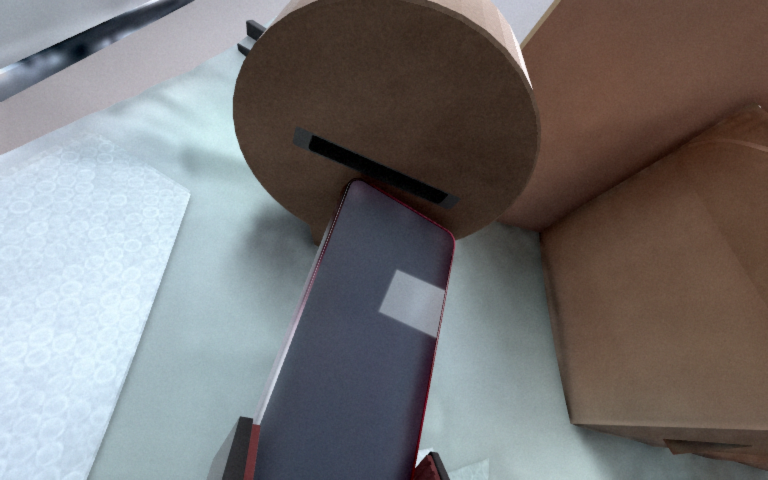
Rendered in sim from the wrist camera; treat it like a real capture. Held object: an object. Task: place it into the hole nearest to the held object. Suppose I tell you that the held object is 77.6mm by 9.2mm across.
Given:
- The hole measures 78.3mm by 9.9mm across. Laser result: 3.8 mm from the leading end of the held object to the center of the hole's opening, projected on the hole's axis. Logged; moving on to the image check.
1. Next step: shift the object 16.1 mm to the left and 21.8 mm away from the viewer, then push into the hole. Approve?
No. That move goes the wrong way. Swing the object's tail end 7° to the right and 10° toward the viewer, pivoting on its leading end. Twist it 11° anticlockwise, as seen from its tail end. Shift the object 16.1 mm to the left and 21.8 mm toward the viewer. Then push it straight in.

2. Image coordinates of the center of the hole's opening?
[381, 172]

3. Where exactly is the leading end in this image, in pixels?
[405, 208]

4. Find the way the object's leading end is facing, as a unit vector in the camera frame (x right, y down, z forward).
[0.26, -0.88, 0.40]

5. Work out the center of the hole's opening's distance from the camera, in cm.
15.8 cm
